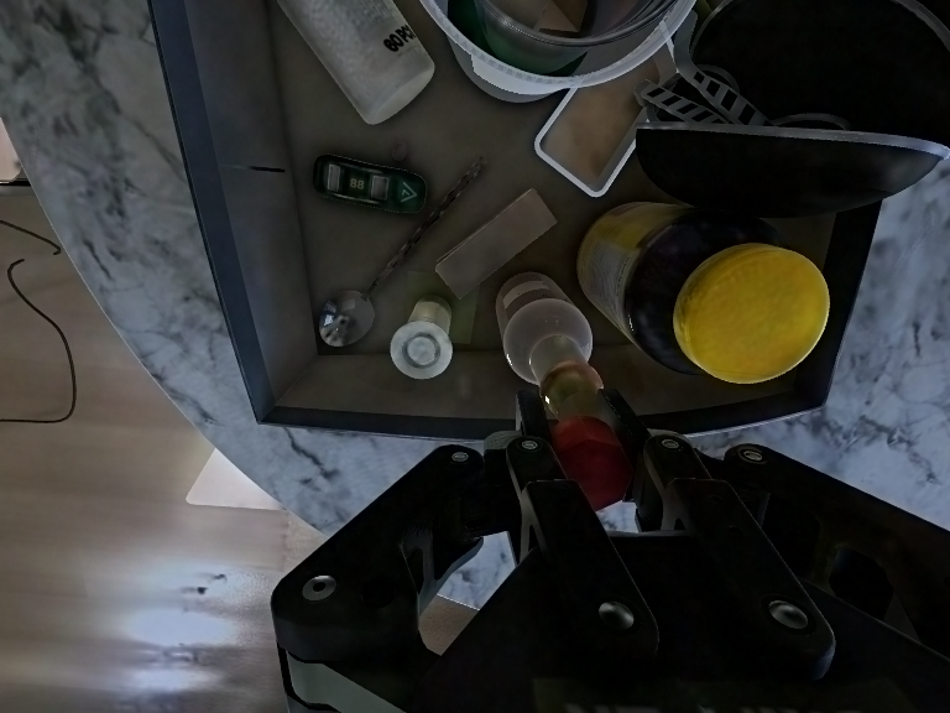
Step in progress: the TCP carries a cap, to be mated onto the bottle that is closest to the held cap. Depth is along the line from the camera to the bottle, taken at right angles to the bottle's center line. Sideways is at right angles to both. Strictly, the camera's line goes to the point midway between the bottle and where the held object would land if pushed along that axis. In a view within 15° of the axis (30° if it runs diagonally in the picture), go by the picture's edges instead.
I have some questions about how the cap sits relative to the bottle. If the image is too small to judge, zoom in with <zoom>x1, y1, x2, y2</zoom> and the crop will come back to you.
<zoom>450, 320, 640, 510</zoom>
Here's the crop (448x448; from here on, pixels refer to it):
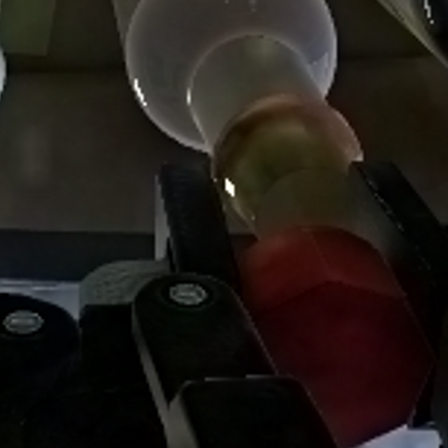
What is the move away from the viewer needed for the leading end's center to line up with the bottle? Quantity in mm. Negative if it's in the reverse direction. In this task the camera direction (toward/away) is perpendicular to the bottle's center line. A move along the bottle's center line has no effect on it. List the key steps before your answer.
Leading end at (306, 306), bottle at (311, 218)
Gap along the axis ≈ 34.4 mm
Pushed straight on, it lands at (260, 193)
Its miss has a component of 43.1 px toward the viewer
Scale that way ≈ 5.62 px/mm
Offset = 43.1 / 5.62 = 7.7 mm
=> +7.7
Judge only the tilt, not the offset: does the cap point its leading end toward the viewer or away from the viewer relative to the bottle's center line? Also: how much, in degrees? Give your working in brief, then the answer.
Leading end at (306, 306)
10 mm back along its center line: (324, 348)
If it were straight, that would be at (324, 349)
The difference has a component of 0.8 px toward the viewer
At about 7.04 px/mm, that's 0.8 / 7.04 = 0.1 mm
Its back end leans asin(0.1 / 10) = 1° that way, so its leading end points away from the viewer
=> away, 1°
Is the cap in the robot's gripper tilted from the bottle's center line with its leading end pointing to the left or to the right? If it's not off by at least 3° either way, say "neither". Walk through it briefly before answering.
Leading end at (306, 306)
10 mm back along its center line: (324, 348)
If it were straight, that would be at (324, 349)
The difference has a component of 0.7 px to the right
At about 8.3 px/mm, that's 0.7 / 8.3 = 0.1 mm
Its back end leans asin(0.1 / 10) = 1° that way, so its leading end points to the left
=> neither
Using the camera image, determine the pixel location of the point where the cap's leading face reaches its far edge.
(339, 377)
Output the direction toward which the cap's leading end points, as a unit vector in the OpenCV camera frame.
[-0.01, -0.32, 0.95]
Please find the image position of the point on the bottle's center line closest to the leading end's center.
(369, 336)
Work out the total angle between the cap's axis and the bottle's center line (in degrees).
1°
